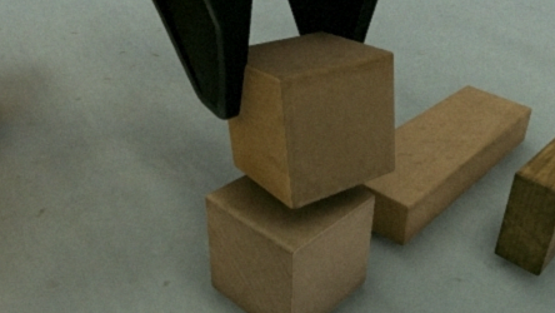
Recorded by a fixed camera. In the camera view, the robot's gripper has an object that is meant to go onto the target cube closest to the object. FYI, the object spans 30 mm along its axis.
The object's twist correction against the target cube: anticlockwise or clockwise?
The twist correction is anticlockwise.

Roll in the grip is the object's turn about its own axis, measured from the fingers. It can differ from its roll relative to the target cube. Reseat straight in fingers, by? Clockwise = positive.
-8°

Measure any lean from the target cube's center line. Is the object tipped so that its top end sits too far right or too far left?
left

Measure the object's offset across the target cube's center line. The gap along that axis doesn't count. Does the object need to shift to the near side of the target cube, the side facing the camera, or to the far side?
near

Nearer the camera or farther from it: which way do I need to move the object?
Nearer the camera.

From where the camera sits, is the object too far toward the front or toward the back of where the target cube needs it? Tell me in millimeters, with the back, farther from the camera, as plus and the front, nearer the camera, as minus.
+5.7 mm

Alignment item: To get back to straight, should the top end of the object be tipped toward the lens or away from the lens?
The top end should be tipped 7° toward the lens.

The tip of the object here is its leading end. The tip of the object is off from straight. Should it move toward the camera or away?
away

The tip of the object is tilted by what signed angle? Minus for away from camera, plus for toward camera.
+7°

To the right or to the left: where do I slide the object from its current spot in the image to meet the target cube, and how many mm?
To the left, 5.0 mm

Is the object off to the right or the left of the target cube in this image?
The right

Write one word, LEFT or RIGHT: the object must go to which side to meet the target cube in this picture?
LEFT
